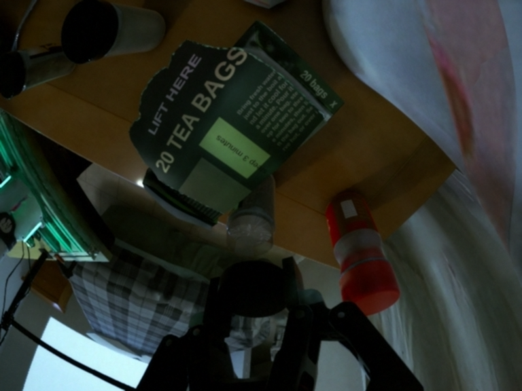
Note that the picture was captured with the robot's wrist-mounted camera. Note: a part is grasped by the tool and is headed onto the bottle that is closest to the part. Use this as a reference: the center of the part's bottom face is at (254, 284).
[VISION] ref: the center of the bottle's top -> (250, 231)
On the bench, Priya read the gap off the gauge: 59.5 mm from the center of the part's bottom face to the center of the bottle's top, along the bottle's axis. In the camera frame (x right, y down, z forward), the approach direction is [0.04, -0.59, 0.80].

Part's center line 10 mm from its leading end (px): (254, 297)
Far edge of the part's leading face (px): (252, 304)
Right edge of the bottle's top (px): (272, 233)
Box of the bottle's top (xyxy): [229, 215, 272, 245]
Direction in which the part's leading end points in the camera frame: [0.00, -0.47, 0.88]
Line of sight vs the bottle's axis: 46°
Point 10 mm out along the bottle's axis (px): (249, 239)
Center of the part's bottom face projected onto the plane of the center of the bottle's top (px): (259, 221)
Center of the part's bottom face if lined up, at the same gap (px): (244, 292)

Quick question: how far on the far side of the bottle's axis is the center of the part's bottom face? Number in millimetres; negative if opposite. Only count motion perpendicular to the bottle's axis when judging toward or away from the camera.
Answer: -11.8

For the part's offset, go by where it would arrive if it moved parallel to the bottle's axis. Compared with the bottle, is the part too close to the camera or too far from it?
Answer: Too close

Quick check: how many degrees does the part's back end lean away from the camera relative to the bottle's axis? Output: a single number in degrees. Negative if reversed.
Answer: -8

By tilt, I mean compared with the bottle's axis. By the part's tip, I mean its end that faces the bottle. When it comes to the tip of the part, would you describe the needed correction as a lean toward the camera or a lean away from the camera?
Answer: Toward

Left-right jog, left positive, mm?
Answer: 6.4 mm

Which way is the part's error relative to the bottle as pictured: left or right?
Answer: Right
